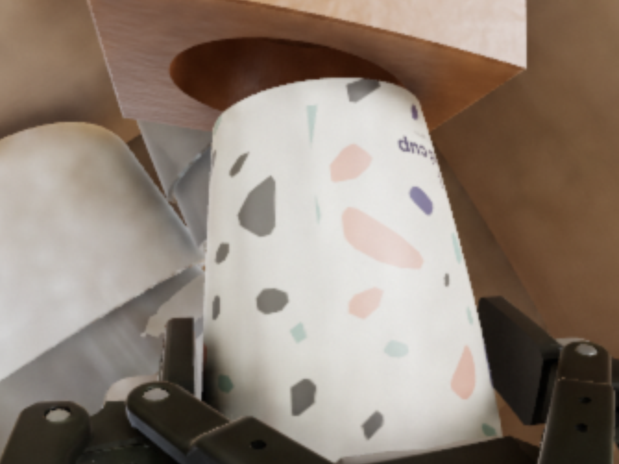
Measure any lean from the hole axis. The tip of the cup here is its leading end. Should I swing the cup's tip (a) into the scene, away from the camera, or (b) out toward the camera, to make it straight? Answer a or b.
b
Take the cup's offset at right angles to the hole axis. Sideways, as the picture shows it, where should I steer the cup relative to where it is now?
Further left
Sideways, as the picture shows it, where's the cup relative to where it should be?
Too far right
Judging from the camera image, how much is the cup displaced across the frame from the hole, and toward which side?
9.6 mm toward the right
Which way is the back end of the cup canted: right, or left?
It's canted right.
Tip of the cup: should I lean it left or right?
Right.
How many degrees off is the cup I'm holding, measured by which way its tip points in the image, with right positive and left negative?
-13.1°
